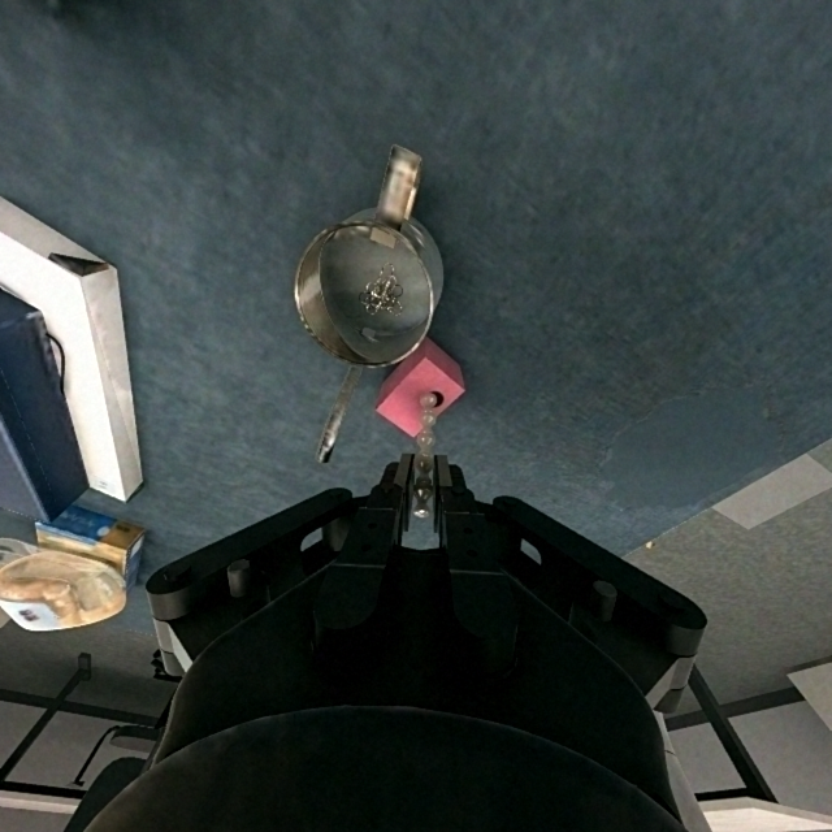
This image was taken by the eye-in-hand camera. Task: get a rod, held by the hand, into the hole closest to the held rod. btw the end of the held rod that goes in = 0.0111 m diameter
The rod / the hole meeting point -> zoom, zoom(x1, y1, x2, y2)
zoom(370, 330, 500, 460)
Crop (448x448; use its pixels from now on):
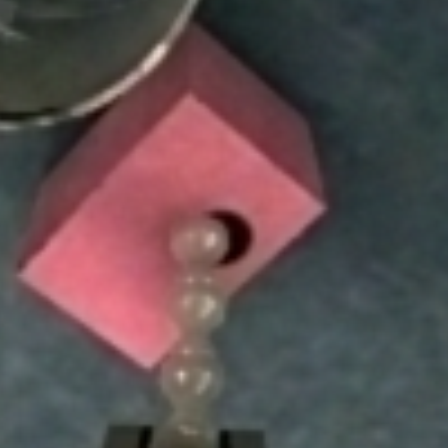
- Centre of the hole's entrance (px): (221, 238)
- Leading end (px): (199, 232)
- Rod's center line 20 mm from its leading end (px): (194, 313)
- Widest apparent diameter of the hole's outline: 61 px
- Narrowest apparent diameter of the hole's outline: 53 px
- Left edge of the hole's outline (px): (190, 238)
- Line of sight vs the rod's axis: 47°
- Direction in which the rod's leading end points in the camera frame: [0.07, -0.77, 0.64]
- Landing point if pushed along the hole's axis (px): (199, 227)
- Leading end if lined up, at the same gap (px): (221, 243)
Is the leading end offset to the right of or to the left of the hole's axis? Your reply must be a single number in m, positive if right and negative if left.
-0.004
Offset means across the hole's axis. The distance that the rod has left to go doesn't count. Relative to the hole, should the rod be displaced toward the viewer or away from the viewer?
Away from the viewer
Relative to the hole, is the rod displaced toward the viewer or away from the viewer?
Toward the viewer
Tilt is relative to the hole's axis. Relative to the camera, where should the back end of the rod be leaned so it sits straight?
Toward the camera
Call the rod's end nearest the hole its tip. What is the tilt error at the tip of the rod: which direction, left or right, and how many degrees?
Right, 3°
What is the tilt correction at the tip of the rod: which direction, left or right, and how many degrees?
Left, 3°
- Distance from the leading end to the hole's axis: 0.005 m
